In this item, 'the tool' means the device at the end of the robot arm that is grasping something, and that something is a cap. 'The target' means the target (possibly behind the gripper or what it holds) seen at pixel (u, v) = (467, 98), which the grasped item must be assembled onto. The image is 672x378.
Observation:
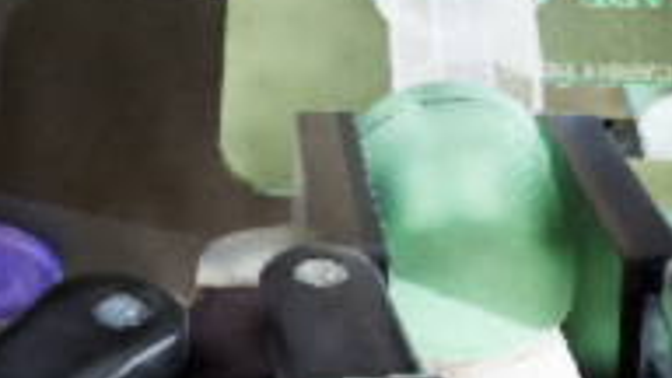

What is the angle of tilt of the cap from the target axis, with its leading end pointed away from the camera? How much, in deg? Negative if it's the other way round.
13

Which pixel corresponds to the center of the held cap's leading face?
(441, 152)

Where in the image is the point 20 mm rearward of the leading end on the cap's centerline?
(466, 278)

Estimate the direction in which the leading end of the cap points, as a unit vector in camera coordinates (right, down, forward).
[0.01, -0.56, 0.83]

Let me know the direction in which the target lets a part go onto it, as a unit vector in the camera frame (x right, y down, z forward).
[0.06, -0.75, 0.66]

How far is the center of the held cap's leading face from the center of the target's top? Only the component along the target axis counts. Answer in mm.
8.1 mm

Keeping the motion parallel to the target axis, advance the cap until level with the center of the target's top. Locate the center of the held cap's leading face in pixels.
(437, 98)

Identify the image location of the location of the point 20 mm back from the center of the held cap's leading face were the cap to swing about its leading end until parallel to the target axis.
(451, 301)
